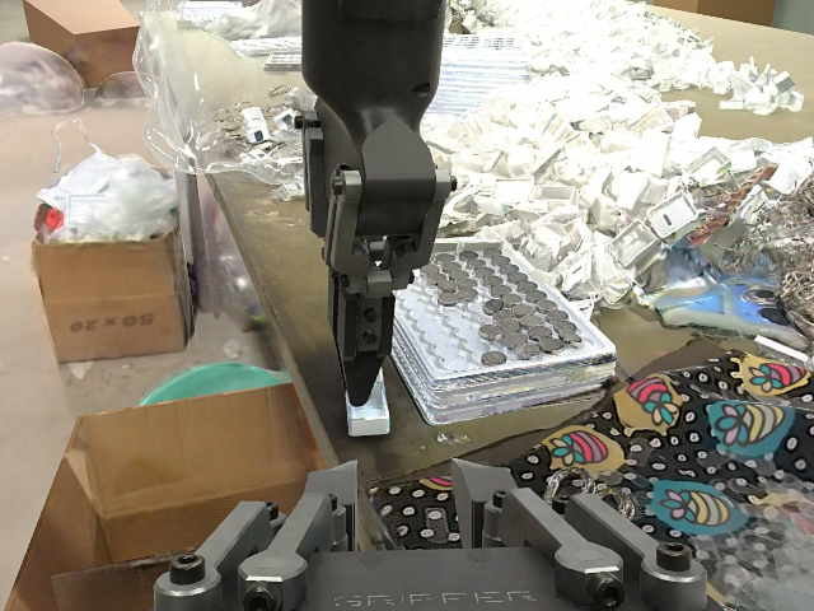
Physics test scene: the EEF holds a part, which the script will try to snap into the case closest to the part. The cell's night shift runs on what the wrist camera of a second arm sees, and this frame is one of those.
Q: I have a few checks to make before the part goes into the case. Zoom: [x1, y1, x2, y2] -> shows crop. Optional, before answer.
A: [290, 340, 420, 470]
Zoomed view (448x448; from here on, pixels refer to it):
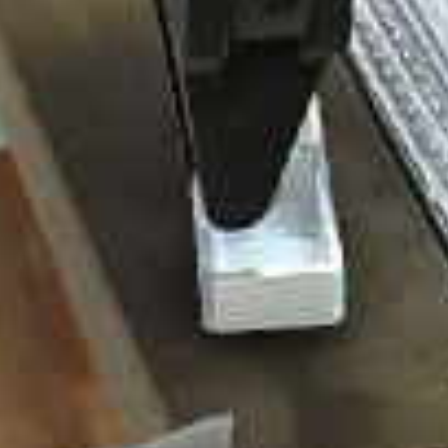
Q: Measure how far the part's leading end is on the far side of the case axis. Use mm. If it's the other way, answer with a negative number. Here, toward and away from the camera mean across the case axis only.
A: -1.0
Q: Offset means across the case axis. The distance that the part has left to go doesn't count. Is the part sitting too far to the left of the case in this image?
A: Yes
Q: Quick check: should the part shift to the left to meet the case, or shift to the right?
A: It should shift to the right.
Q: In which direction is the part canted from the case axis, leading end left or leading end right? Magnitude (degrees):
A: Left, 3°
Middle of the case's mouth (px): (265, 211)
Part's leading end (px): (236, 199)
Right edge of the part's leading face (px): (280, 200)
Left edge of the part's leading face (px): (191, 198)
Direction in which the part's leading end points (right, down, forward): [-0.08, 0.88, 0.47]
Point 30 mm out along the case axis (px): (263, 15)
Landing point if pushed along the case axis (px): (236, 216)
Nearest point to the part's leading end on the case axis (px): (265, 194)
